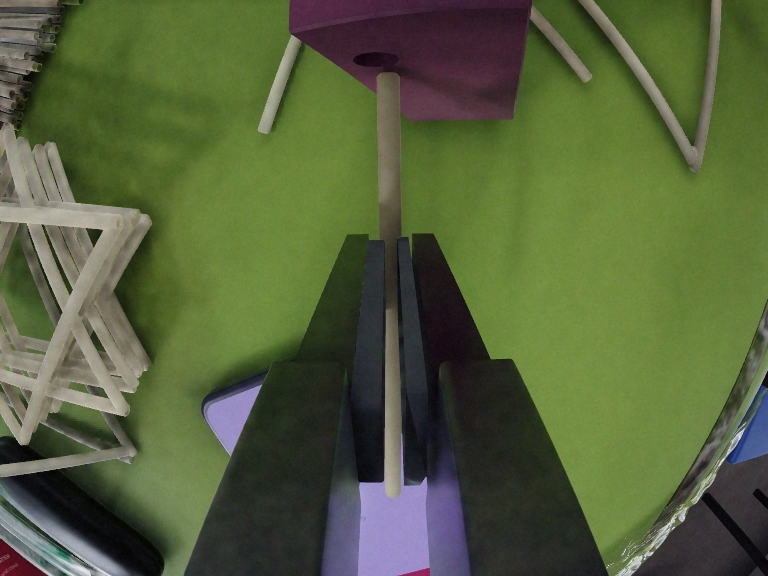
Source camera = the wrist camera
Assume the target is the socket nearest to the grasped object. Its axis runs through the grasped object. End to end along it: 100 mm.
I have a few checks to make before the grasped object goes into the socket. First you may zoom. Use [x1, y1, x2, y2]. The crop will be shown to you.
[270, 0, 500, 230]
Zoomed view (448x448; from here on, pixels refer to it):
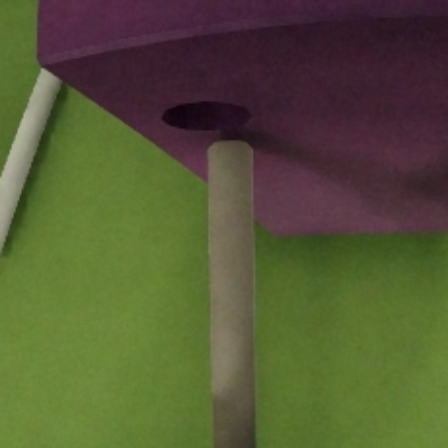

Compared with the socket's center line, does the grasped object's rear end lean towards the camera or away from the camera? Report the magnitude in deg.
5° away

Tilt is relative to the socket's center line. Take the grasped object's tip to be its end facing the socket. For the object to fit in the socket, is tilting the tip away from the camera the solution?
Yes

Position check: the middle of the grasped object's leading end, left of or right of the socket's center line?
right

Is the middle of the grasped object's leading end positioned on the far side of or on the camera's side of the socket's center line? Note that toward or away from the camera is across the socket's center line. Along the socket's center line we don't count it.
far side

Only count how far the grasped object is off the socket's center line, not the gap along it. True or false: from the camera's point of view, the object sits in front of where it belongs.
False
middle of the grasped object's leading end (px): x=229, y=144
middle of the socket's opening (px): x=206, y=116
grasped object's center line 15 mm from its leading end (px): x=232, y=297
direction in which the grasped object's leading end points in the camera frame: [-0.02, -0.95, -0.32]
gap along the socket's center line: 1 mm
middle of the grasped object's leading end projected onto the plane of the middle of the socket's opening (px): x=229, y=132
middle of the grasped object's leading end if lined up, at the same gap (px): x=206, y=129
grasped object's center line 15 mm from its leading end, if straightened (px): x=233, y=297
